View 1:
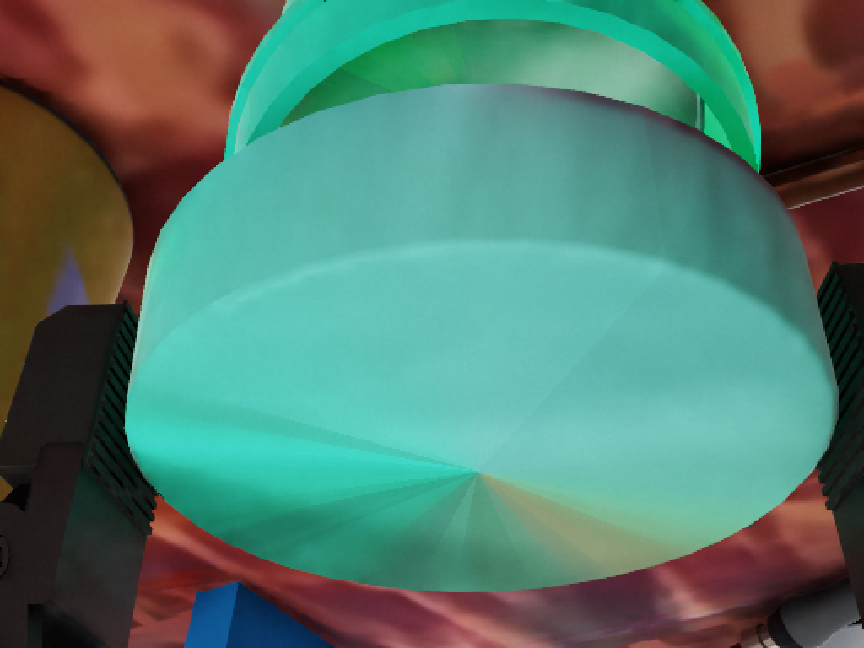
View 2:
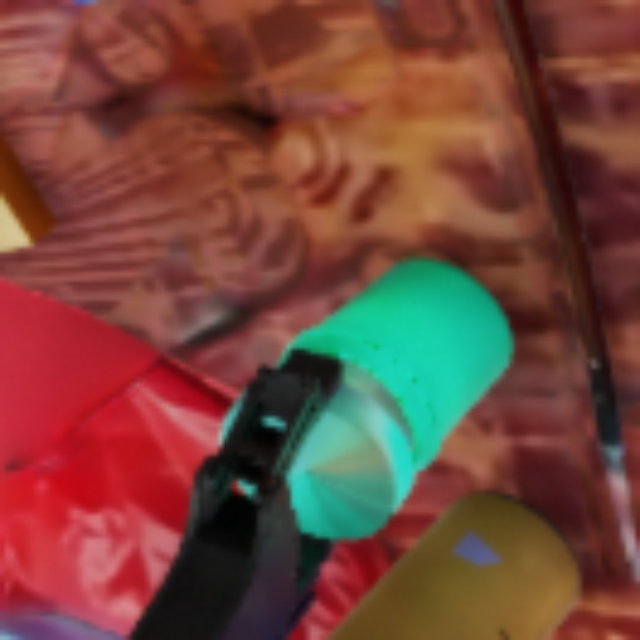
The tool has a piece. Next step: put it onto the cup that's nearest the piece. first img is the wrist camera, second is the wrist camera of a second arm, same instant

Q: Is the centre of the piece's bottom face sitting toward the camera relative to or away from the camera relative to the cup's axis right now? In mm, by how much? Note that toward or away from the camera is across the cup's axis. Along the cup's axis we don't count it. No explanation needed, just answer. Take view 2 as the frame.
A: 2.1 mm away
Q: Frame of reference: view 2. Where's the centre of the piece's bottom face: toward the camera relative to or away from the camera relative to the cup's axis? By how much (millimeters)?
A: 2.1 mm away
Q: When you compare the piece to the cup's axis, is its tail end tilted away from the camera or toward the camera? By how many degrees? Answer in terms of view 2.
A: 4 deg toward
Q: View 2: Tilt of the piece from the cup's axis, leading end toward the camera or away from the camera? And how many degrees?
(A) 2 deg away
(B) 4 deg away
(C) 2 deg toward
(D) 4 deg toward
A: B
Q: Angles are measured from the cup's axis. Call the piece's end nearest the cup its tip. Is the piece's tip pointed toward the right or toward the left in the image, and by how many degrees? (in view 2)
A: Toward the left, 8°
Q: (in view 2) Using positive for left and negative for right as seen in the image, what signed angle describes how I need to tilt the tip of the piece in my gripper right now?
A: -8°
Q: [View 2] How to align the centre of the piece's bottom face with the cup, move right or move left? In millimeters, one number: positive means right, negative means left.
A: -1.6
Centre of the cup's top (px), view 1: (493, 245)
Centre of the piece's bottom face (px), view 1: (473, 338)
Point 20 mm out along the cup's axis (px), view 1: (501, 375)
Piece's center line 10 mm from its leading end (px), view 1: (476, 421)
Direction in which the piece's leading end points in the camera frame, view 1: [0.00, -0.80, 0.59]
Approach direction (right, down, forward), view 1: [0.01, -0.71, 0.71]
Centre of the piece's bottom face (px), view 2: (324, 444)
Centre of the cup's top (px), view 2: (345, 417)
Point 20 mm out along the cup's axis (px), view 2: (314, 447)
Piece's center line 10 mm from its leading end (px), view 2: (312, 461)
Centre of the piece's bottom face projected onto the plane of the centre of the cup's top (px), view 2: (346, 423)
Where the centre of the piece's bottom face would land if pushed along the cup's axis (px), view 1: (470, 249)
